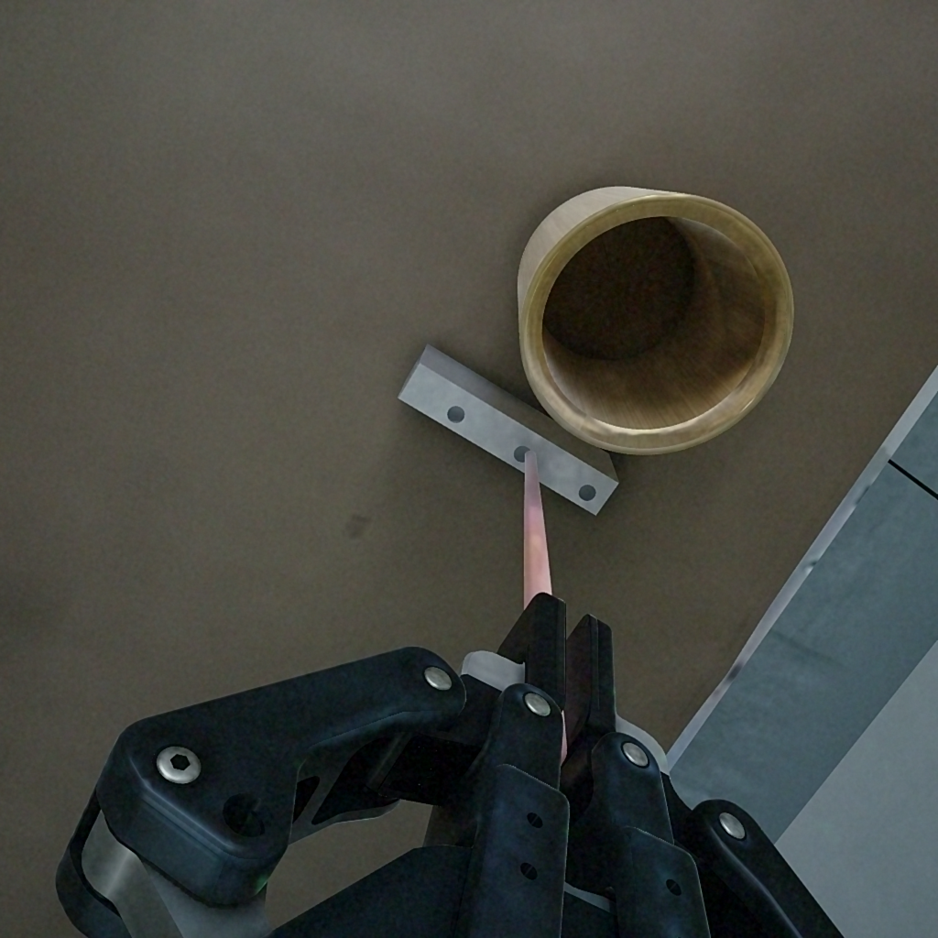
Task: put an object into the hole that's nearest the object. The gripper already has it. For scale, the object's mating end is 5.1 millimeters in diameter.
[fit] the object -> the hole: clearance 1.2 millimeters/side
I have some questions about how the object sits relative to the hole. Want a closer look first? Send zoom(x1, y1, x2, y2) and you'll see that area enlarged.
zoom(470, 420, 570, 520)
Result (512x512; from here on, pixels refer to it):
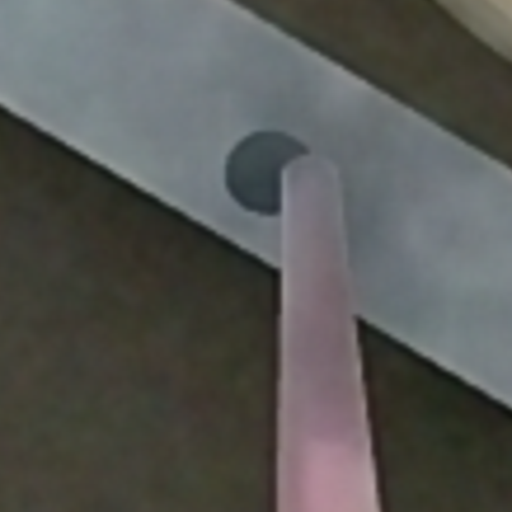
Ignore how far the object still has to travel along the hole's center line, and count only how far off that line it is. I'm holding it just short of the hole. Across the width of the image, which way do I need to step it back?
To the left.
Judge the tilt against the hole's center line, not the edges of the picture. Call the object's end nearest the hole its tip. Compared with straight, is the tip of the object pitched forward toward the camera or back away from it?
The tip is pitched back away from the camera.
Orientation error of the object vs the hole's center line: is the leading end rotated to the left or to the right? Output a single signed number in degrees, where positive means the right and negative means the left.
0
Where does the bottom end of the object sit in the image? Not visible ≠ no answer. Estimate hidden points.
(310, 176)
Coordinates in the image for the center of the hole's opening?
(269, 172)
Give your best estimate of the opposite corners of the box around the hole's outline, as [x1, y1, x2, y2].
[224, 130, 314, 215]
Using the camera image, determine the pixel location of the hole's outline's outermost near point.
(266, 129)
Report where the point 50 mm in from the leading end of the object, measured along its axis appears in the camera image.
(319, 344)
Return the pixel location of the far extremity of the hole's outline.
(272, 215)
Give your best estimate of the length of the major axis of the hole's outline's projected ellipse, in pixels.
91 px
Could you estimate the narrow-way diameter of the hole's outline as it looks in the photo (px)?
85 px
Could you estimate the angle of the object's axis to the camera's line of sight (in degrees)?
14°
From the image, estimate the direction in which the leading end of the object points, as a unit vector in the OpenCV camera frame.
[0.05, -0.26, 0.96]
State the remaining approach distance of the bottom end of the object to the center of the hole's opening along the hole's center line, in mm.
1 mm
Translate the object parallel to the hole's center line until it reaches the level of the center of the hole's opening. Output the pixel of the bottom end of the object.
(309, 171)
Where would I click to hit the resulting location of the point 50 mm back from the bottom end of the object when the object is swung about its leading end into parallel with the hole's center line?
(327, 388)
